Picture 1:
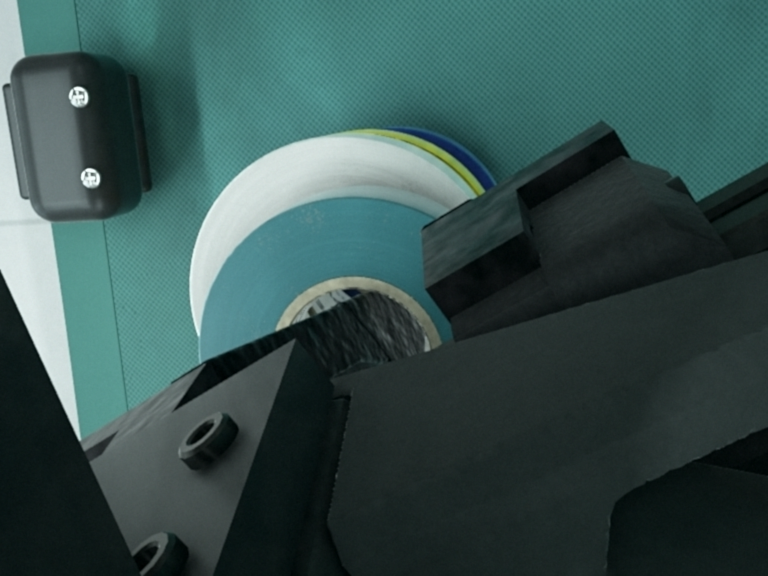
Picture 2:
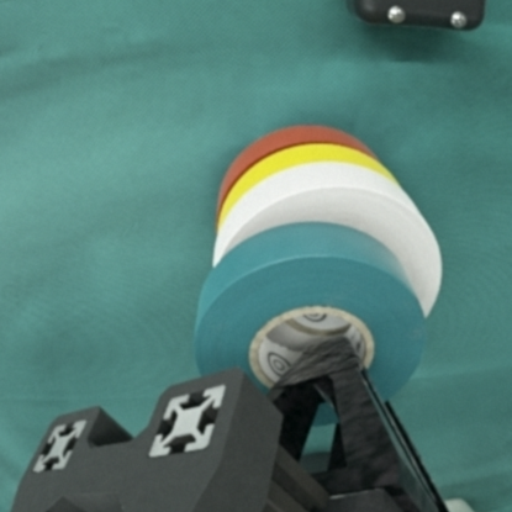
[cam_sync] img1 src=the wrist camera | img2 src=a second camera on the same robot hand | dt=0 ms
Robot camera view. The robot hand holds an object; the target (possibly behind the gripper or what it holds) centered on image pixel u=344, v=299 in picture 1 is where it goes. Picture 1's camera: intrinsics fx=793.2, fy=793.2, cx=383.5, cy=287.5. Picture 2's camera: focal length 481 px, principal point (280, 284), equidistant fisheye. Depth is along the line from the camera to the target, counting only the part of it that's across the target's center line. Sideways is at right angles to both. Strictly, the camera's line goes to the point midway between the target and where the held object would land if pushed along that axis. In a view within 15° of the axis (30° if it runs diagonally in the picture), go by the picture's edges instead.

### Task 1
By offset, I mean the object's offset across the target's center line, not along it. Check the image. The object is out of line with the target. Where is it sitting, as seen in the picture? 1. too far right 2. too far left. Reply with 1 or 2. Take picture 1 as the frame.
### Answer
1
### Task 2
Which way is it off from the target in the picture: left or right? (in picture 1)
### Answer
Right
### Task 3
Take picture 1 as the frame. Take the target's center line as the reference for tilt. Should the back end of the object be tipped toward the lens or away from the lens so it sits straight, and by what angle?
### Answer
Toward the lens, 2°
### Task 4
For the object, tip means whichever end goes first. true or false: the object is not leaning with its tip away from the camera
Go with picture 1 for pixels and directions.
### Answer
true
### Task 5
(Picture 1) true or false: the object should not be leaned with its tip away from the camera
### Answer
false
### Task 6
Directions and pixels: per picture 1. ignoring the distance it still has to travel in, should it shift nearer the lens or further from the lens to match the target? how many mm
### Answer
nearer the lens, 3.2 mm
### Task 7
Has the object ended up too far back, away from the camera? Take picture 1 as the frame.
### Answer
Yes
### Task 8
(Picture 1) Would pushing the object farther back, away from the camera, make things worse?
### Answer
Yes
